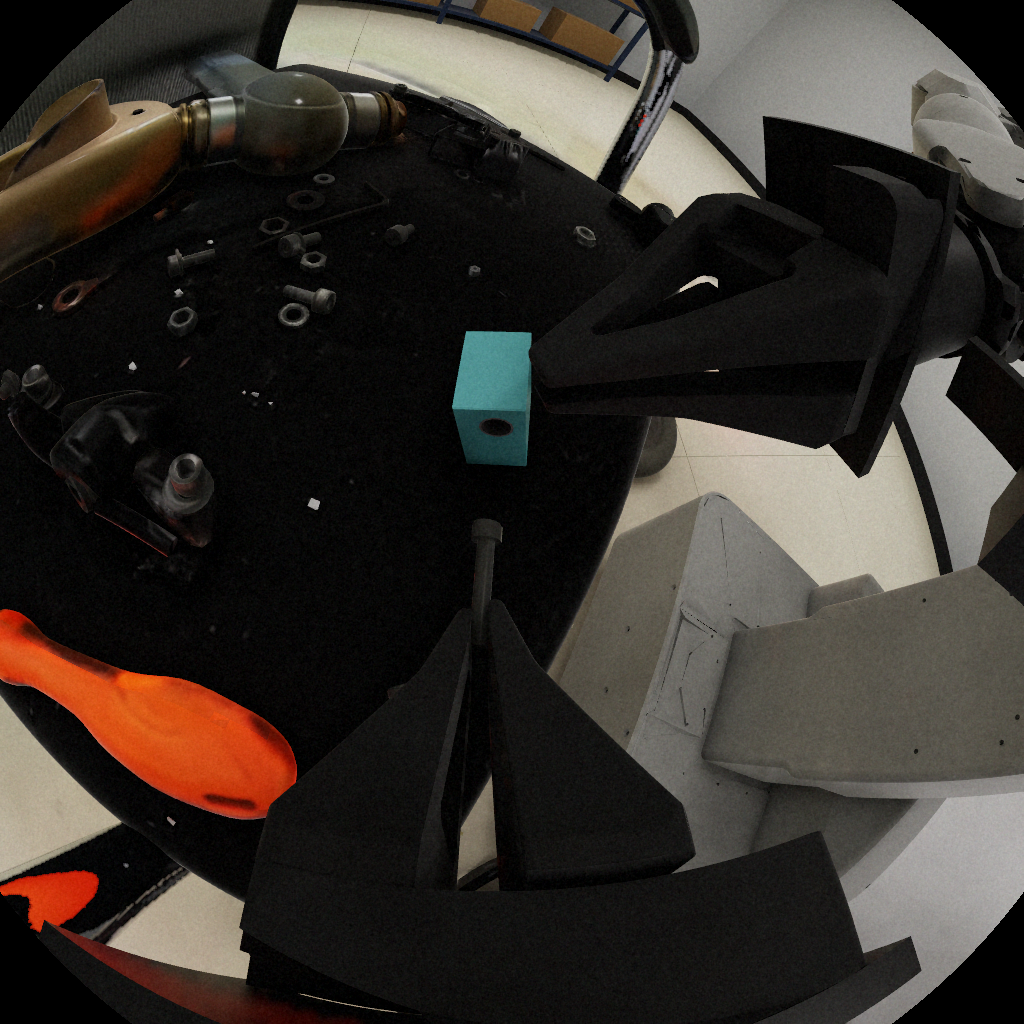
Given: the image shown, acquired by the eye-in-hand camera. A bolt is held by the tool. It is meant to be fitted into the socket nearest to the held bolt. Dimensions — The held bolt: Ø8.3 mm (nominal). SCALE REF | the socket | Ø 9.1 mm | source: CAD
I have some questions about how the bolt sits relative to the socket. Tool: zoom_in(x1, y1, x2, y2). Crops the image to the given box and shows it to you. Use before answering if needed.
zoom_in(320, 360, 670, 710)
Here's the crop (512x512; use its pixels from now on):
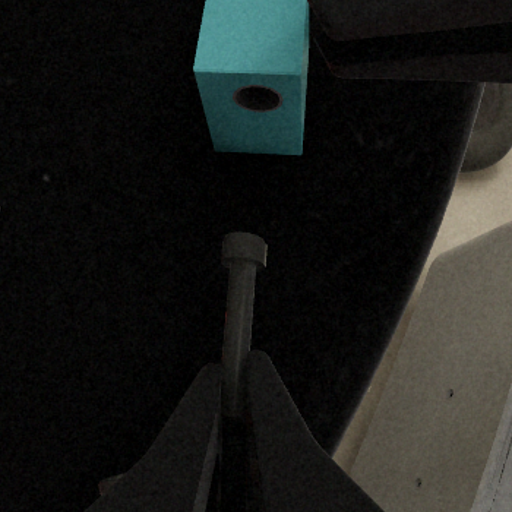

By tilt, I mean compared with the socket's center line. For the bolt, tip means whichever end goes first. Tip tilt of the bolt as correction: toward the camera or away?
As correction, the tip should be tilted 3° toward the camera.

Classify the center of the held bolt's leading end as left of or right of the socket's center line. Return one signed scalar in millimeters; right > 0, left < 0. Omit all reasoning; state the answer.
0.4

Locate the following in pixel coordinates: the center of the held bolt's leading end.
[245, 239]

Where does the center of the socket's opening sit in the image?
[257, 98]

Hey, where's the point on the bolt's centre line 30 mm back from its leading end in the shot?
[230, 400]

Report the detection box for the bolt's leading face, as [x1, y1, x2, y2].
[223, 230, 267, 247]

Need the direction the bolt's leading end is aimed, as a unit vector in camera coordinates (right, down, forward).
[0.07, -0.91, 0.41]

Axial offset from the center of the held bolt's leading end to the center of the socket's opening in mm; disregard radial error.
30.4 mm

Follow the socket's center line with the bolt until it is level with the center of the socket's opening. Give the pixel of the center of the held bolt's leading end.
[259, 99]
